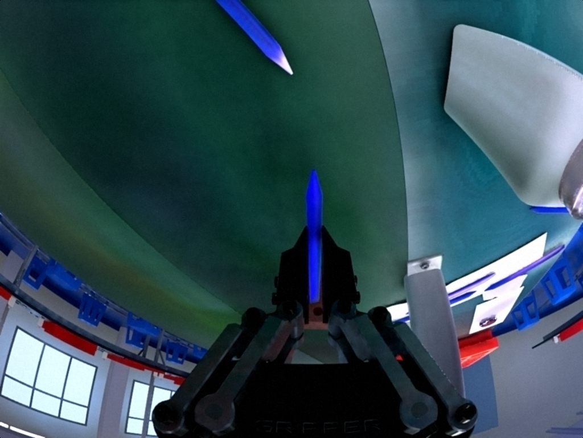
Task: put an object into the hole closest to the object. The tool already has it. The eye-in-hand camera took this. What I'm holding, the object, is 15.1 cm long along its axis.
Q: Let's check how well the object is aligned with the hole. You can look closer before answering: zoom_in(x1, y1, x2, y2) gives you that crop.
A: zoom_in(260, 240, 360, 340)
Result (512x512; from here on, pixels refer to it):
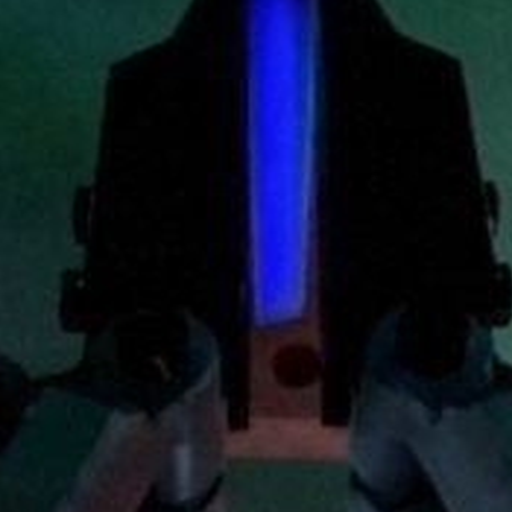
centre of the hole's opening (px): (297, 365)
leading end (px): (279, 319)
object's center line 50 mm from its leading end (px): (279, 192)
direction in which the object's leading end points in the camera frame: [0.08, 0.66, 0.75]
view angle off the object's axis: 22 degrees
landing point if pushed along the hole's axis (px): (274, 333)
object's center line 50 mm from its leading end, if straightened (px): (317, 190)
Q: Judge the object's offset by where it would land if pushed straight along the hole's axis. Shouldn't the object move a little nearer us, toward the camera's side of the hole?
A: Yes
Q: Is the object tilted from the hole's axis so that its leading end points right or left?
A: right
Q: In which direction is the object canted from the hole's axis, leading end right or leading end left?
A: right
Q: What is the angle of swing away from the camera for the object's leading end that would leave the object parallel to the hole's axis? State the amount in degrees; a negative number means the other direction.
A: -2
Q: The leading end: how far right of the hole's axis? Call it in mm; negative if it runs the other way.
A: -5.9
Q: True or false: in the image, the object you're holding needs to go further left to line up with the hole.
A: False
